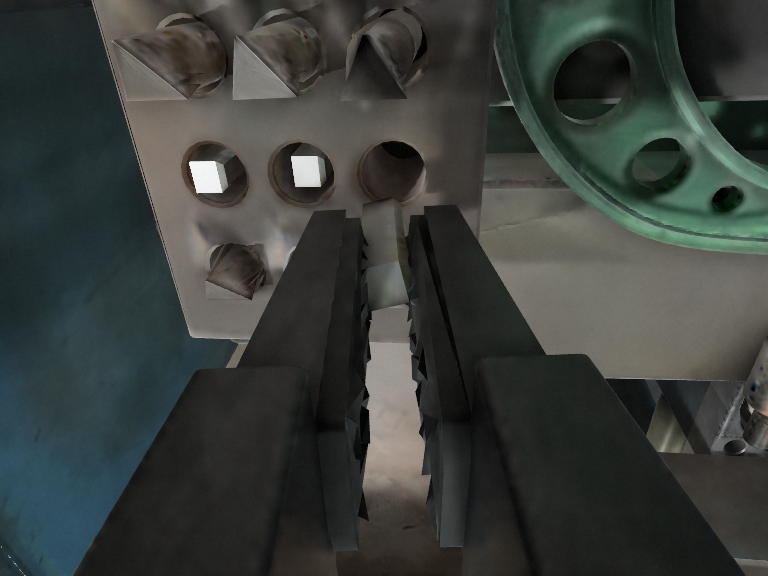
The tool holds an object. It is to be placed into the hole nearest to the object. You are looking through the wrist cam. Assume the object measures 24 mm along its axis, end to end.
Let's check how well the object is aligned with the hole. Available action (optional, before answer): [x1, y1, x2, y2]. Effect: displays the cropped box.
[240, 50, 520, 330]
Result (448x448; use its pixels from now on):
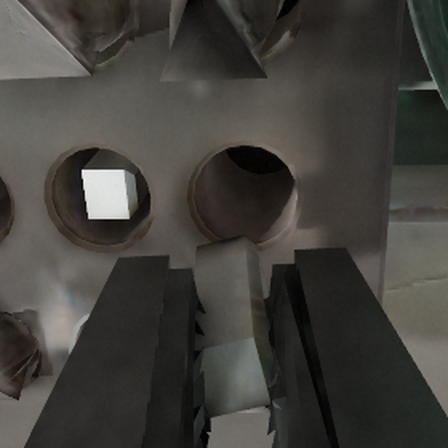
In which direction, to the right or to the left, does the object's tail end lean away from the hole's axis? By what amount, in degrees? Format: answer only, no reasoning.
right, 5.7°
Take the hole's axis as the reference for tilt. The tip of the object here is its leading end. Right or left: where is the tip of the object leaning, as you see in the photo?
left
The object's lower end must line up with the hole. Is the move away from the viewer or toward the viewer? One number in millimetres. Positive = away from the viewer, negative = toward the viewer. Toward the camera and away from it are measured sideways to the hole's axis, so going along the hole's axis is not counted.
-2.8
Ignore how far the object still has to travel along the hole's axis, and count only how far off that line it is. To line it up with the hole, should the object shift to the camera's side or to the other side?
the camera's side
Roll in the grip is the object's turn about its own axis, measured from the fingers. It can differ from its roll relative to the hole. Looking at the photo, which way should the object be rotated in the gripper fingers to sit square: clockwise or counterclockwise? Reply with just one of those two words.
clockwise
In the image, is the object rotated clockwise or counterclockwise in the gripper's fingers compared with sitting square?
counterclockwise
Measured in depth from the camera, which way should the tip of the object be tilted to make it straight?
Toward the camera
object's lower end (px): (232, 266)
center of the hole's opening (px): (244, 198)
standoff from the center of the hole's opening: 12.8 mm
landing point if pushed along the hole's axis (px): (243, 222)
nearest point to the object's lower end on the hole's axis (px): (234, 240)
